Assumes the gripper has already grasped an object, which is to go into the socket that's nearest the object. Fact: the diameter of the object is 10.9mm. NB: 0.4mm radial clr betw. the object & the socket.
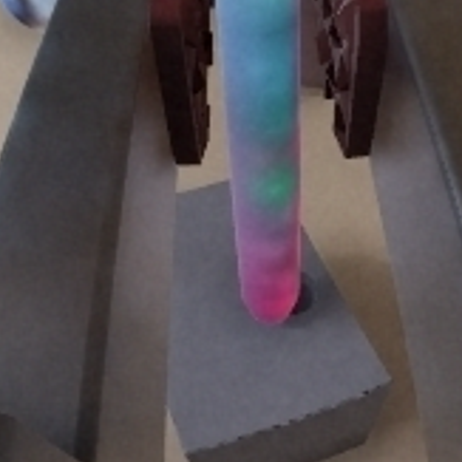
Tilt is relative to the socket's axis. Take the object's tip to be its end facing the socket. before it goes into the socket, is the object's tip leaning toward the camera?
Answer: yes
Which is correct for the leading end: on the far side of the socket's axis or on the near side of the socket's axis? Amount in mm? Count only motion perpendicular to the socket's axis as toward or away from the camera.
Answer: Near side, 5.4 mm
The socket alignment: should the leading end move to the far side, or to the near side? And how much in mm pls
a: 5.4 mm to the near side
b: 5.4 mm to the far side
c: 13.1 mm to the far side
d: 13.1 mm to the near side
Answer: b
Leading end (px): [270, 308]
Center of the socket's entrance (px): [289, 291]
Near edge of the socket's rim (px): [289, 315]
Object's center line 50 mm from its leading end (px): [263, 134]
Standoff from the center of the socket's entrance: 2.7 mm
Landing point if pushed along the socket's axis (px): [270, 313]
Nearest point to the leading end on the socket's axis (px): [289, 285]
